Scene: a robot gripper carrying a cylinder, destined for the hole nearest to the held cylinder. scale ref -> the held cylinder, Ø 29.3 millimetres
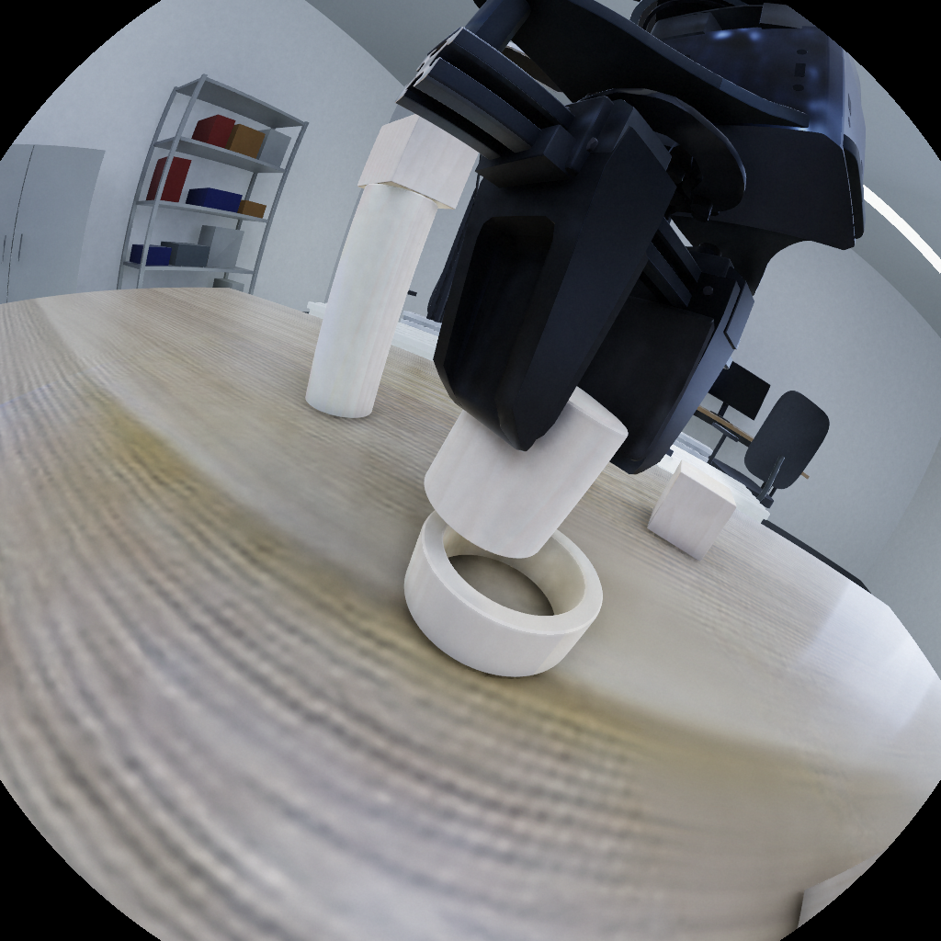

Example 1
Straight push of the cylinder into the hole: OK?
No. Tilt the cylinder's tail end 9 degrees left, pivoting on its bottom. Move the cylinder 11 mm right and 4 mm closer to the camera. Then guide it straight in.
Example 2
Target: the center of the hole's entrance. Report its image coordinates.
(518, 555)
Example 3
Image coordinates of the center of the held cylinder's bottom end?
(485, 508)
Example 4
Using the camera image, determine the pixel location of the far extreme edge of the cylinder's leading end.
(499, 485)
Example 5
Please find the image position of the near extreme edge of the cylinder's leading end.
(465, 539)
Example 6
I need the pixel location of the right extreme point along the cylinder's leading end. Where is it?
(541, 545)
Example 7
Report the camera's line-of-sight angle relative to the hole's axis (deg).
57
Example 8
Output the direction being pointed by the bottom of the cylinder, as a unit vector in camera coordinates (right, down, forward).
[-0.49, 0.77, 0.41]
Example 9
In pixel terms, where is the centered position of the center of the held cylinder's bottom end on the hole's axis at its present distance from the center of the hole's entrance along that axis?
(527, 538)
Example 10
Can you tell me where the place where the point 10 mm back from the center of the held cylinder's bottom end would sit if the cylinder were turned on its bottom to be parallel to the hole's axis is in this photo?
(502, 468)
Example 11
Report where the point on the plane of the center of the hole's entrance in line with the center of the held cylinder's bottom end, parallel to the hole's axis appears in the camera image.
(477, 525)
